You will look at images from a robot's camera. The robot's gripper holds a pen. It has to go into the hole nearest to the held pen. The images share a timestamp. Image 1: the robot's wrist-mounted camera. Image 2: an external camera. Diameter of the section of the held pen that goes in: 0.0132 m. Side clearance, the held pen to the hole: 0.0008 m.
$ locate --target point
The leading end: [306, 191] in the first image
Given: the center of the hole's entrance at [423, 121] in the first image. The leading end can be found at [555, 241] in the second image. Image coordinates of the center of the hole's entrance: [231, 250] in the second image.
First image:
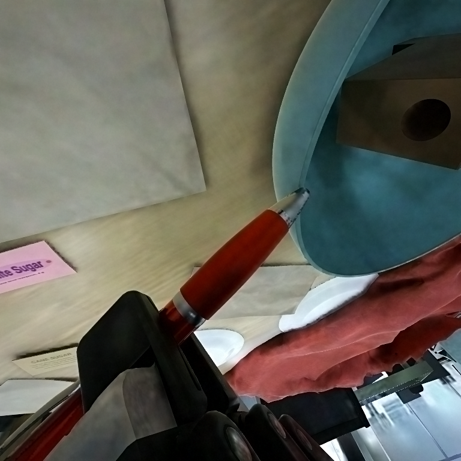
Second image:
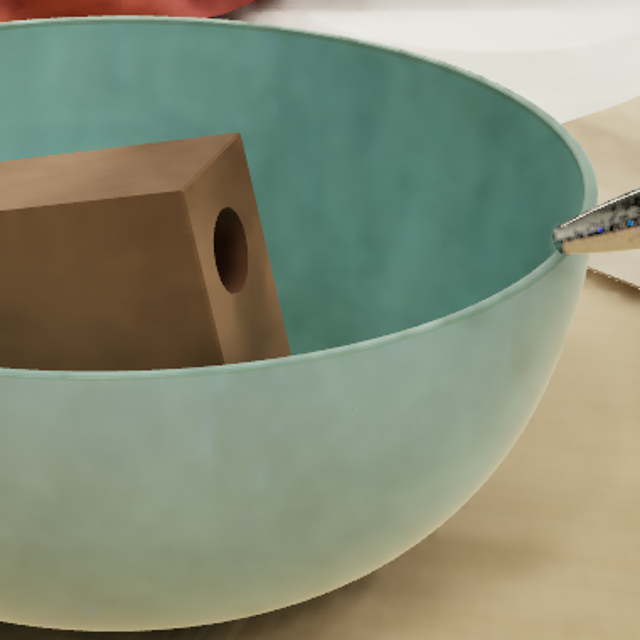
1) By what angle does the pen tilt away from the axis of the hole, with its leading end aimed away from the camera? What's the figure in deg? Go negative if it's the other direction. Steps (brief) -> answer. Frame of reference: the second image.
Leading end at [555, 241]
10 mm back along its center line: [617, 225]
If it were straight, that would be at [617, 235]
The difference has a component of 1.8 px farther from the camera
At about 1.46 px/mm, that's 1.8 / 1.46 = 1.2 mm
Its rear end leans asin(1.2 / 10) = 7° that way, so its leading end points closer to the camera
Answer: -7
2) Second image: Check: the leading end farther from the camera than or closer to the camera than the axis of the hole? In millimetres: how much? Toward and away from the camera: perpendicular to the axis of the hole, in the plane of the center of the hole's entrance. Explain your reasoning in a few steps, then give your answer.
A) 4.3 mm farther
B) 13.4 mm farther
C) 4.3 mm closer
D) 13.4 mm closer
The second image: leading end at [555, 241], hole at [231, 250]
The first image: leading end at [306, 191], hole at [423, 121]
Let g be the gap along the axis, d the offset away from the second image's camera, and s the offset downward in the second image
s ≈ 3.5 mm
In the second image it looks 51.2 mm out along the axis: 0.92 g + 0.38 d = 51.2
In the first image it looks 31.0 mm out along the axis: 0.49 g + 0.8 d + 0.33 s = 31.0
Solving: g = 53.9 mm, d = 4.3 mm
Answer: A
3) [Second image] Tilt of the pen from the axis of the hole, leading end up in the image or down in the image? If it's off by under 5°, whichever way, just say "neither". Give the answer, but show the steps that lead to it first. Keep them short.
Leading end at [555, 241]
10 mm back along its center line: [617, 225]
If it were straight, that would be at [617, 235]
The difference has a component of 10.6 px up in the image
At about 6.38 px/mm, that's 10.6 / 6.38 = 1.7 mm
Its rear end leans asin(1.7 / 10) = 10° that way, so its leading end points down in the image
Answer: Down
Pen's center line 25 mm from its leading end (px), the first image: [256, 241]
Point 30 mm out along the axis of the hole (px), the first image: [368, 156]
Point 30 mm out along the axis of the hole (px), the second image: [402, 234]
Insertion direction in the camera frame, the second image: [-0.90, 0.07, 0.44]
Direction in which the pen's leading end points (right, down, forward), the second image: [-0.91, 0.25, 0.32]
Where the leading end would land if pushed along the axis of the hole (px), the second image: [242, 270]
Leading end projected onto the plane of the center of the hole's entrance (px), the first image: [406, 127]
